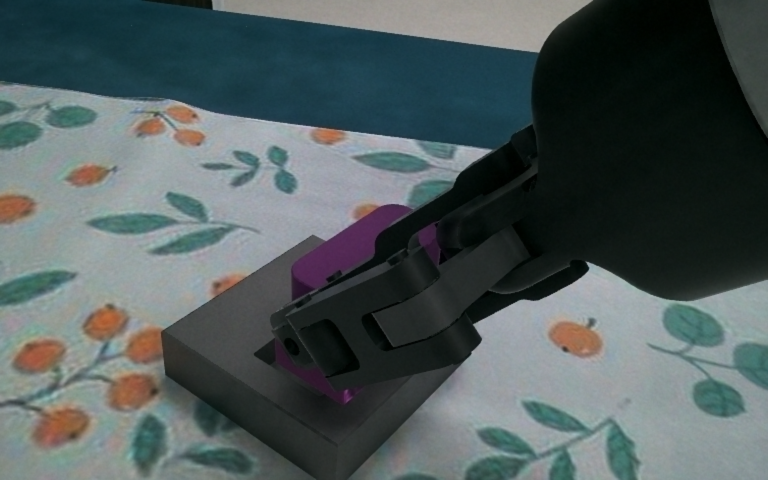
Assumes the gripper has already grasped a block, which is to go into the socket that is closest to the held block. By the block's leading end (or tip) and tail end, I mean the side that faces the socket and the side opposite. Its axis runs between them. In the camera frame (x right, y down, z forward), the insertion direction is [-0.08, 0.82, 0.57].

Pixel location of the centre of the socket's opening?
x=340, y=331
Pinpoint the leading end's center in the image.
x=365, y=336
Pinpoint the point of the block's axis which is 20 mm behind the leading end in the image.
x=367, y=295
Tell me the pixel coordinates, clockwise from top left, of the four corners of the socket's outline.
x=252, y=354, x=356, y=277, x=420, y=310, x=320, y=397
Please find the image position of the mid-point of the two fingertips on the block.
x=359, y=288
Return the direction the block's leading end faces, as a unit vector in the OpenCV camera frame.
[-0.05, 0.82, 0.57]
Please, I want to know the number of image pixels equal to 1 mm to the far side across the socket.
1.6
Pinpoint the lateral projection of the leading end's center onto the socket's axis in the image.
x=342, y=299
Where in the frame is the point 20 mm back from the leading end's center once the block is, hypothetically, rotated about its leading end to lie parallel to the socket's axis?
x=369, y=295
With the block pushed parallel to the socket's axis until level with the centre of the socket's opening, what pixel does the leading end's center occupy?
x=362, y=369
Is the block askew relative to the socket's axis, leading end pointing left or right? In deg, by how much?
1° right
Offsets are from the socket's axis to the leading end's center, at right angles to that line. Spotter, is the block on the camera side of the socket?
Yes
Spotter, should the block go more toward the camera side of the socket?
No
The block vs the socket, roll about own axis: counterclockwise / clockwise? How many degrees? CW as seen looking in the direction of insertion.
2° clockwise
